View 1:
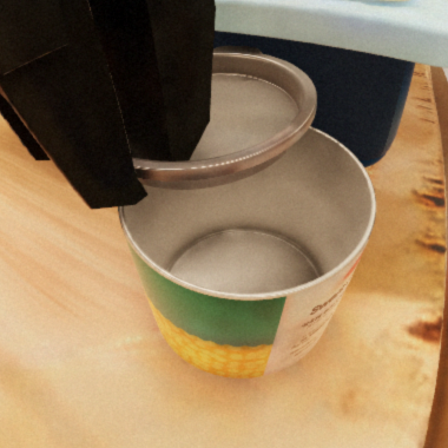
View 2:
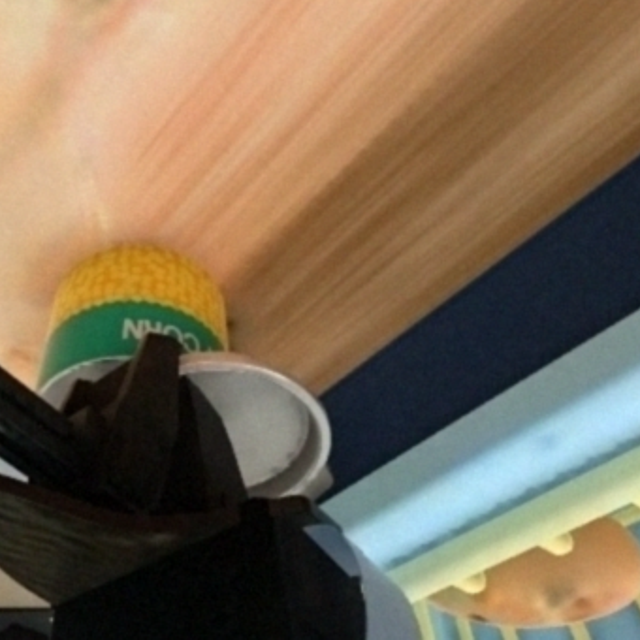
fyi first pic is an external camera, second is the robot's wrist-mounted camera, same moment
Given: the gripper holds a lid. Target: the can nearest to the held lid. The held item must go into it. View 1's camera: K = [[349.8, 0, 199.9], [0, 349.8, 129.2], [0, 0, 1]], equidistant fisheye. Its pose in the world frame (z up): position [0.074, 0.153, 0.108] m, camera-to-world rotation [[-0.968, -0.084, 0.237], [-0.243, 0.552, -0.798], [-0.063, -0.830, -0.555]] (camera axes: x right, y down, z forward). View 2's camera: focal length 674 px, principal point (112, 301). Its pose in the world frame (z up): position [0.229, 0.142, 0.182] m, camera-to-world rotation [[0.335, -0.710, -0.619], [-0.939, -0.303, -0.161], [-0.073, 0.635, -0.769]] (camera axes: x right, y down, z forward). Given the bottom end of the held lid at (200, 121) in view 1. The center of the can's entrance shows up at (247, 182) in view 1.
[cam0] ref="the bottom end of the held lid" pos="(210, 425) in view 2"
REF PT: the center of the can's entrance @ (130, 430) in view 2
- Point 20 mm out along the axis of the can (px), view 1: (249, 106)
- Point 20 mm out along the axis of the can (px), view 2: (126, 488)
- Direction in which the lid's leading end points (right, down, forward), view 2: [0.06, -0.59, 0.81]
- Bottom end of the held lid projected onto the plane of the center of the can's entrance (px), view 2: (210, 415)
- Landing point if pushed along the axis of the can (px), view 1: (201, 132)
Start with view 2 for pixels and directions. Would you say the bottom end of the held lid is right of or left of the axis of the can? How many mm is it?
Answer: 23 mm right
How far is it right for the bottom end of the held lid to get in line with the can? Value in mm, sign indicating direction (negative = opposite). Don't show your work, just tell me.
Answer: -23
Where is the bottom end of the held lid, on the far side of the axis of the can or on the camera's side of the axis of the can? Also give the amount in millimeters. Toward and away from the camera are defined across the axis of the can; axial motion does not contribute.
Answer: 8 mm to the camera's side
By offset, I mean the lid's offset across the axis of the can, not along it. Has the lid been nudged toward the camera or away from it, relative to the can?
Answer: Toward it
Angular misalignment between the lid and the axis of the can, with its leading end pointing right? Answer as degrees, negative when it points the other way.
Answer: -1
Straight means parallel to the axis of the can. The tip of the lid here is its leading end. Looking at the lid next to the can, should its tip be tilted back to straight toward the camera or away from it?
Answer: Its tip should be tilted back toward the camera.
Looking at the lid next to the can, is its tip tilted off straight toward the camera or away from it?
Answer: Its tip is tilted off away from the camera.
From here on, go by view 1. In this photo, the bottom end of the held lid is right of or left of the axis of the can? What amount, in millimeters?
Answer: 11 mm left
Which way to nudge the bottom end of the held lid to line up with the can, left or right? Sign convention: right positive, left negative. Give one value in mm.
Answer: 11
